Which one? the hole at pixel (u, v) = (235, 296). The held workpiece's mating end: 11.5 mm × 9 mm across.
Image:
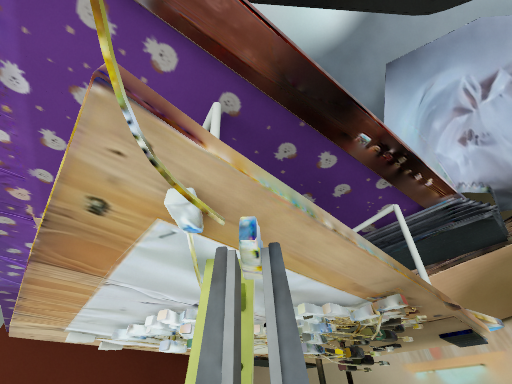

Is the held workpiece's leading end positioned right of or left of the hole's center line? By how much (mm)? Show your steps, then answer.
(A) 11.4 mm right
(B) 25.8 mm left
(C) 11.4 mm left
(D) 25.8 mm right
Leading end at [254, 267], hole at [235, 296]
Gap along the axis ≈ 44.2 mm
Pushed straight in, it lands at [255, 301]
Its miss has a component of 19.6 px right
Scale that way ≈ 1.72 px/mm
Offset = 19.6 / 1.72 = 11.4 mm
So: A
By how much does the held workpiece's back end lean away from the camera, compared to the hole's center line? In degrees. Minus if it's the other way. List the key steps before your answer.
If it were straight, the held workpiece would be seen about 25° from end-on
It's seen about 25° from end-on
Its back end leans 25 - 25 = 0°
So: 0
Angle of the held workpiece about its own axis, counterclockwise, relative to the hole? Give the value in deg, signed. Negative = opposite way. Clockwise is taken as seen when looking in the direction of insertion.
1
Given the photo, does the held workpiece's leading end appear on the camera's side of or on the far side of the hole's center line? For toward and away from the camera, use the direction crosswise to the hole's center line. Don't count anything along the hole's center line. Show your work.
Leading end at [254, 267], hole at [235, 296]
Gap along the axis ≈ 44.2 mm
Pushed straight in, it lands at [255, 301]
Its miss has a component of 7.8 px towards the camera
Scale that way ≈ 1.78 px/mm
Offset = 7.8 / 1.78 = 4.4 mm
So: camera's side
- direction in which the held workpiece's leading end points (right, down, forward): [0.07, 0.68, 0.73]
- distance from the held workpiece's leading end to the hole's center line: 12.2 mm
